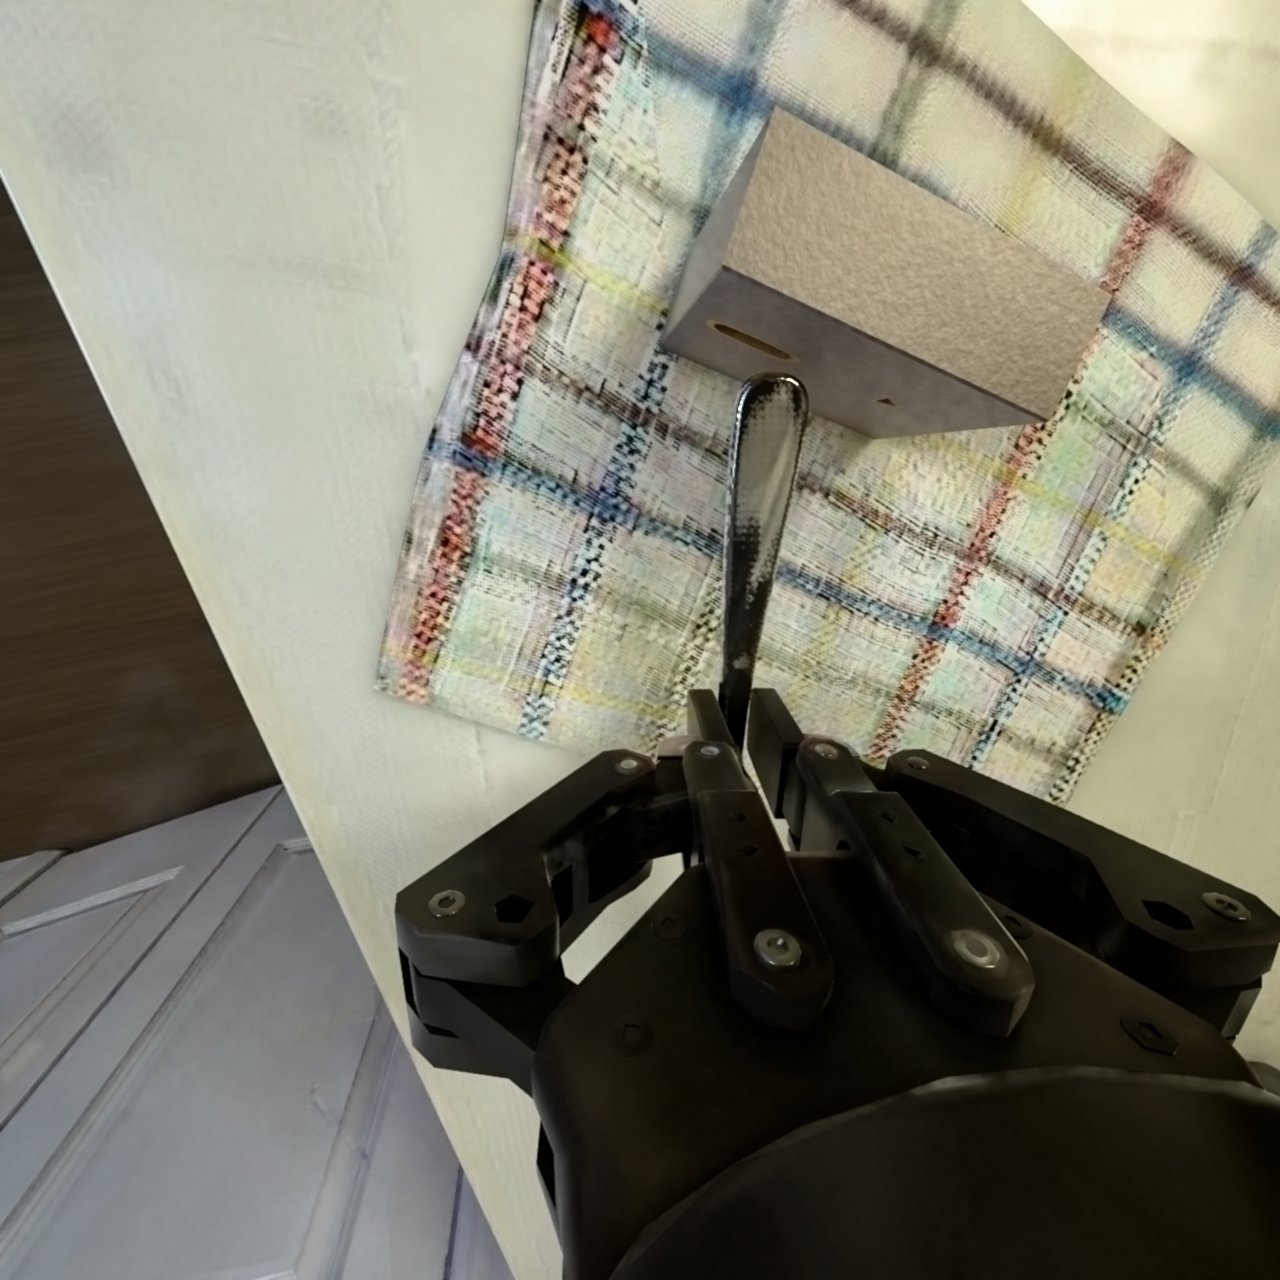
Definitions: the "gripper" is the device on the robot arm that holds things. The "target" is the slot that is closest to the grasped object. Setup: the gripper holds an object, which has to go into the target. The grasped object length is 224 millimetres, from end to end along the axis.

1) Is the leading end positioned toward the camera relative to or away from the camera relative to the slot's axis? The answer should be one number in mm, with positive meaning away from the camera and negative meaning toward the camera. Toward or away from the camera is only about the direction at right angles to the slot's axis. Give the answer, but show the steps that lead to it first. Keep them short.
Leading end at (776, 371), slot at (753, 342)
Gap along the axis ≈ 4.0 mm
Pushed straight in, it lands at (783, 354)
Its miss has a component of 2.0 px away from the camera
Scale that way ≈ 1.37 px/mm
Offset = 2.0 / 1.37 = 1.5 mm
Answer: 1.5
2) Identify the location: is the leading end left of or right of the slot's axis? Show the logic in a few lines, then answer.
Leading end at (776, 371), slot at (753, 342)
Gap along the axis ≈ 4.0 mm
Pushed straight in, it lands at (783, 354)
Its miss has a component of 32.5 px right
Scale that way ≈ 4.17 px/mm
Offset = 32.5 / 4.17 = 7.8 mm
Answer: right
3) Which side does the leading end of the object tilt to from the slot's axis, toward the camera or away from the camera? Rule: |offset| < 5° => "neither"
toward
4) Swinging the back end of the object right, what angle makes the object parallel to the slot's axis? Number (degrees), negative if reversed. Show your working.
Leading end at (776, 371)
50 mm back along its center line: (749, 572)
If it were straight, that would be at (703, 567)
The difference has a component of 47.0 px right
At about 3.71 px/mm, that's 47.0 / 3.71 = 12.7 mm
Its back end leans asin(12.7 / 50) = 15° that way, so its leading end points left
Answer: -15
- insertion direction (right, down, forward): [0.33, -0.92, -0.24]
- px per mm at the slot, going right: 4.2
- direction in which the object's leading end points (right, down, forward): [0.06, -0.93, -0.37]
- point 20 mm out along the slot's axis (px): (722, 426)
